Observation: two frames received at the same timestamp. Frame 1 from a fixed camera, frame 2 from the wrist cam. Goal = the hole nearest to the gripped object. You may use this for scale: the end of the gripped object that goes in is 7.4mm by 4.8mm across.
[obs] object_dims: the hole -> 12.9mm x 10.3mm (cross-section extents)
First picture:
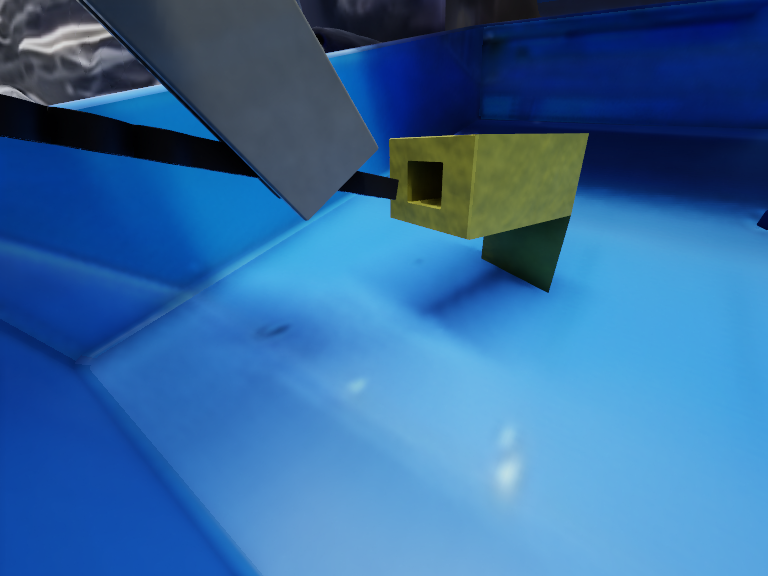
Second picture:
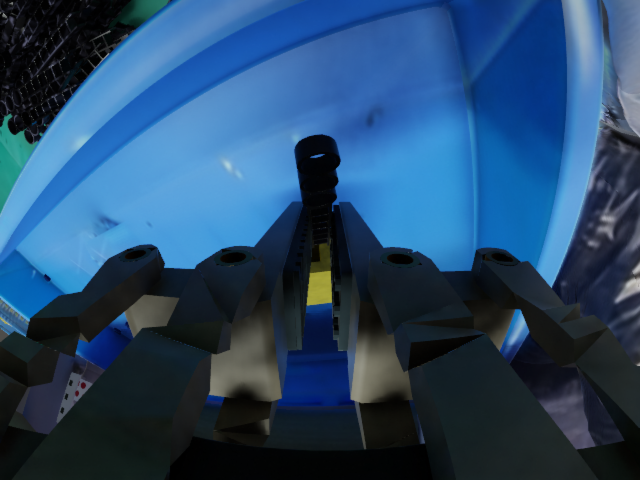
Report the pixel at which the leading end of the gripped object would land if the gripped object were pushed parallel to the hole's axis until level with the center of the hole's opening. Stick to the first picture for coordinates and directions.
x=407, y=187

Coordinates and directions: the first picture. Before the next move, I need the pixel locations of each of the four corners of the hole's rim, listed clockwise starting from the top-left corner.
x=407, y=160, x=443, y=162, x=440, y=209, x=407, y=202

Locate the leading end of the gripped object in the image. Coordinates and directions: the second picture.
x=319, y=241

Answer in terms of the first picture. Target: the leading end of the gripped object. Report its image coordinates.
x=388, y=189

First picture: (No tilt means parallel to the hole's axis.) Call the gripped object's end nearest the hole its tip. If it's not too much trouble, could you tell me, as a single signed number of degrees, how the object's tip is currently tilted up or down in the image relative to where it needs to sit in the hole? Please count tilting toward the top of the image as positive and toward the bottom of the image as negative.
-13°

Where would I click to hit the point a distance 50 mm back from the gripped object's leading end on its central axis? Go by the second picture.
x=318, y=185

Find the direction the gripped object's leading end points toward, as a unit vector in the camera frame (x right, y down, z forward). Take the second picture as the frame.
[0.01, 0.30, 0.95]

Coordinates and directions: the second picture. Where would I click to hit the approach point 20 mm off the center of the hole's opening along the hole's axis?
x=302, y=227

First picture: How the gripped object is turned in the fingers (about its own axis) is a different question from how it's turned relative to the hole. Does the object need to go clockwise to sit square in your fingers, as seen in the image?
Yes

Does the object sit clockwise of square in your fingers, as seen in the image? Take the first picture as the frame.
No

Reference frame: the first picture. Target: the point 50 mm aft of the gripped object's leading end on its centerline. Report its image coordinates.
x=136, y=142

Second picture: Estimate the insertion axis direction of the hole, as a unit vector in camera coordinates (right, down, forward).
[0.03, 0.51, 0.86]

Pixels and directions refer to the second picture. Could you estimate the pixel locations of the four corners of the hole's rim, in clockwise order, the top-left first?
x=290, y=244, x=318, y=241, x=321, y=261, x=292, y=264

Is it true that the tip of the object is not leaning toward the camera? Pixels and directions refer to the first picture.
Yes

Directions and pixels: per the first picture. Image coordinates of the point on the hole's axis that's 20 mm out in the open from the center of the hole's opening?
x=350, y=192

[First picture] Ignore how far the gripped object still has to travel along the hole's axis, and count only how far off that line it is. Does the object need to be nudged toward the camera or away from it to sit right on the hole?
Toward it

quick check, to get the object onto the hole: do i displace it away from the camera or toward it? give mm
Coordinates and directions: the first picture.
toward the camera, 7 mm

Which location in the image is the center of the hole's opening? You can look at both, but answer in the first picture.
x=423, y=184

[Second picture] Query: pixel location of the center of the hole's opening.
x=305, y=252

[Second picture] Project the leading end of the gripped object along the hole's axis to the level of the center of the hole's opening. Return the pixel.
x=320, y=248
